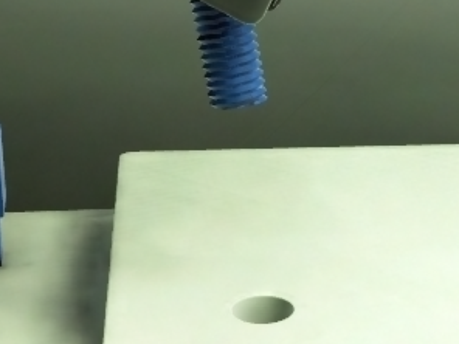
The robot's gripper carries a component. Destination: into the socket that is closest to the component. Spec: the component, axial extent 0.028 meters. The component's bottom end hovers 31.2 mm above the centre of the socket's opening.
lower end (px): [238, 102]
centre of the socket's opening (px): [262, 308]
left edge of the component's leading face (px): [209, 107]
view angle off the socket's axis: 63°
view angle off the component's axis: 79°
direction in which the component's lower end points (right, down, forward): [0.13, 0.95, 0.29]
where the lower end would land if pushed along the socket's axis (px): [239, 304]
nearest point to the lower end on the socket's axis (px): [263, 105]

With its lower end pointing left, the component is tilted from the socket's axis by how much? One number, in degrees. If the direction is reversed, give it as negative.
-10

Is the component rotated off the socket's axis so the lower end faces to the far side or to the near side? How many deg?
near side, 4°

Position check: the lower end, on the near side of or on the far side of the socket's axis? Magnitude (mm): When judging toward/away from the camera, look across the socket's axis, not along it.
far side, 1.5 mm
